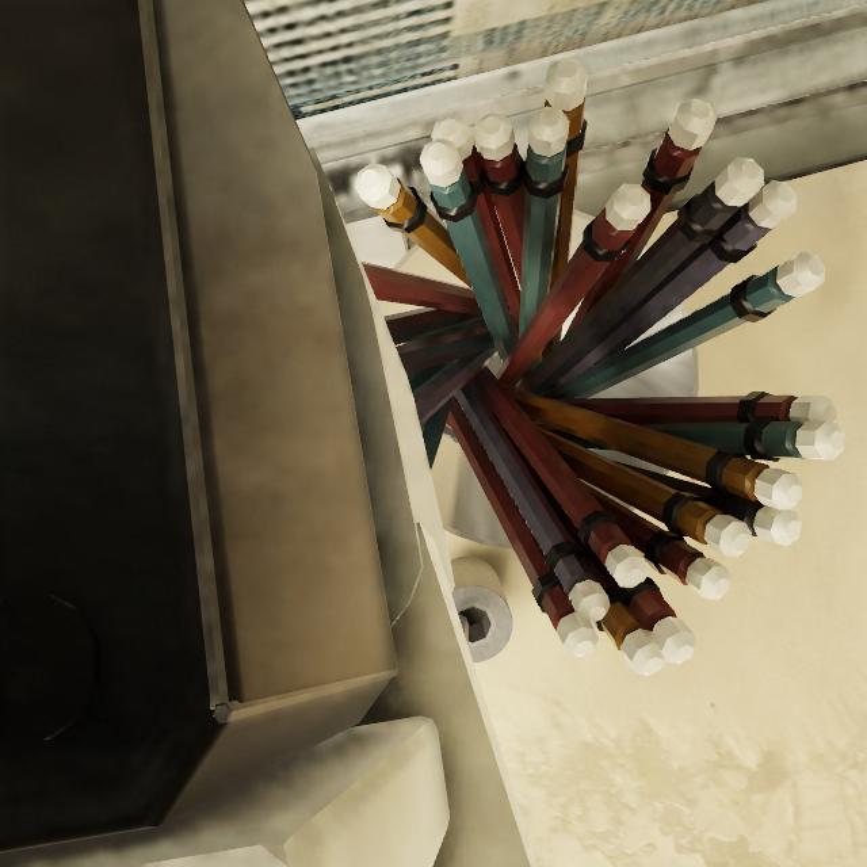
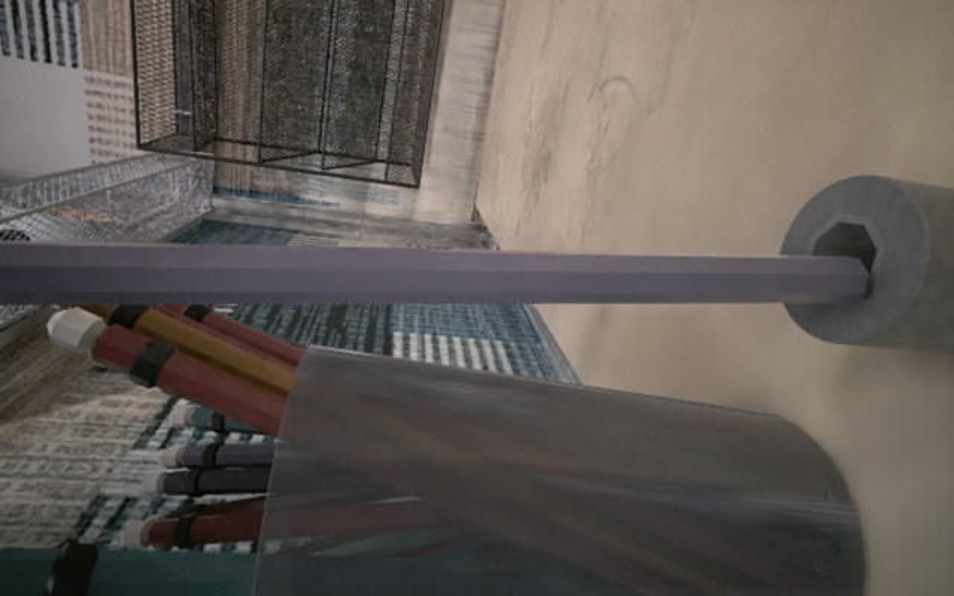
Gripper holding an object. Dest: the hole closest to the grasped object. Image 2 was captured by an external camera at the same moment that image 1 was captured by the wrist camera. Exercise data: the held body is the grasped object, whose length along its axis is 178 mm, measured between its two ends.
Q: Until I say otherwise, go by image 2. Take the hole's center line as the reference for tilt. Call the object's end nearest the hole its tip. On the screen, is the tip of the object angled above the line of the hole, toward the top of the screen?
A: Yes
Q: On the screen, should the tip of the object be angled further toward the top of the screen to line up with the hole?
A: No
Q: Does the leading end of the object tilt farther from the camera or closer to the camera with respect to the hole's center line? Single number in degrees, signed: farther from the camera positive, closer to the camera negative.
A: +2
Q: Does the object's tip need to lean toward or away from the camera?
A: It needs to lean toward the camera.
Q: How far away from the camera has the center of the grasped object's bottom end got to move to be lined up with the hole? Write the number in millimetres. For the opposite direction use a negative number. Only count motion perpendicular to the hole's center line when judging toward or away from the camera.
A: +4
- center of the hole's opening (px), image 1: [472, 624]
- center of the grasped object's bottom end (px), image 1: [458, 624]
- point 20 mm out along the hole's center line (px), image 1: [477, 645]
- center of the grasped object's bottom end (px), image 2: [851, 279]
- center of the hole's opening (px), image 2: [840, 259]
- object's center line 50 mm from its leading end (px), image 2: [537, 276]
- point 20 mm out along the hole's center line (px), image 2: [728, 244]
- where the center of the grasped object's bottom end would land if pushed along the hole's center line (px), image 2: [858, 280]
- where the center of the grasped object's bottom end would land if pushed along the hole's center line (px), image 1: [458, 622]
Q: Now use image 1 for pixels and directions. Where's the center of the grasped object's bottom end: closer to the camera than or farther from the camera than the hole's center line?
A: closer
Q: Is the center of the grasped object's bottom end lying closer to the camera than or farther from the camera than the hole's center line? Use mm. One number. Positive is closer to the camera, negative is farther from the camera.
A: +2
